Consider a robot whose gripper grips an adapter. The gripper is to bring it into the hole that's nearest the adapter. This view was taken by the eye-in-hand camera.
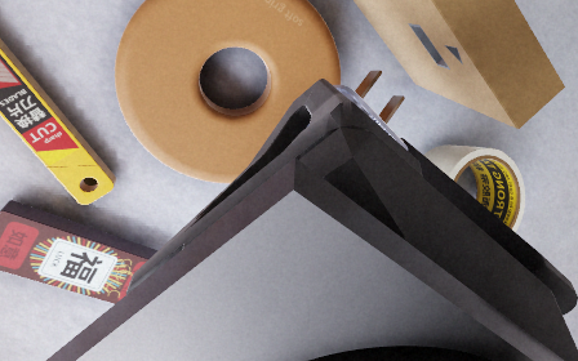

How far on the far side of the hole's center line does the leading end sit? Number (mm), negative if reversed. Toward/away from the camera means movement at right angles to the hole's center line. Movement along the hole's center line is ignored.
0
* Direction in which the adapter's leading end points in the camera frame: [0.56, -0.77, 0.32]
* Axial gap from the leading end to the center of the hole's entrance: 20 mm
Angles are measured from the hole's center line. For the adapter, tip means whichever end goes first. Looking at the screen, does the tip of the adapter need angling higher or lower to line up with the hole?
Lower
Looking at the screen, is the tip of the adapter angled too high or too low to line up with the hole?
Too high
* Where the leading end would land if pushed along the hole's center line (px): (430, 47)
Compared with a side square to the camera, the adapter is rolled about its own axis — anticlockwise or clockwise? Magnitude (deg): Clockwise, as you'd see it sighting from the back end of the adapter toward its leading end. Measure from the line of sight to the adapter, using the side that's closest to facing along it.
27.8° clockwise
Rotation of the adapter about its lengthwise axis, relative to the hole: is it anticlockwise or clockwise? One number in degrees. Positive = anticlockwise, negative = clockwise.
-3.7
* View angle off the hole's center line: 74.9°
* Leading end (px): (388, 84)
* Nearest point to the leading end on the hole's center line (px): (387, 83)
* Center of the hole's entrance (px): (429, 46)
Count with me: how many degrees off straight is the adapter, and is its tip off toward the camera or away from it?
14.6 degrees, away from the camera.
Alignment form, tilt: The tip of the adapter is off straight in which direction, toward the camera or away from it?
The tip is off straight by 14.6° away from the camera.
